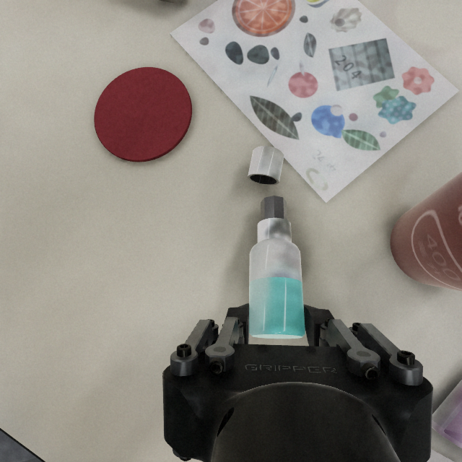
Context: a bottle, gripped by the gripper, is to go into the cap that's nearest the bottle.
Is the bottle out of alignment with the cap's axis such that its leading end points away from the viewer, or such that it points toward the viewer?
Away
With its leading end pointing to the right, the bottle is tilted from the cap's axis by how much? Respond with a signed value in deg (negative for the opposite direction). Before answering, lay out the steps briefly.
Leading end at [273, 201]
50 mm back along its center line: [275, 263]
If it were straight, that would be at [261, 265]
The difference has a component of 12.0 px to the right
At about 1.37 px/mm, that's 12.0 / 1.37 = 8.8 mm
Its back end leans asin(8.8 / 50) = 10° that way, so its leading end points to the left
Answer: -10
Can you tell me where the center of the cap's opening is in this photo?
[263, 179]
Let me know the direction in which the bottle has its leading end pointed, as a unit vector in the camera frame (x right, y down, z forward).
[0.03, -0.92, 0.40]
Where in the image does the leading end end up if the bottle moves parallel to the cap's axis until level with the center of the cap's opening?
[276, 183]
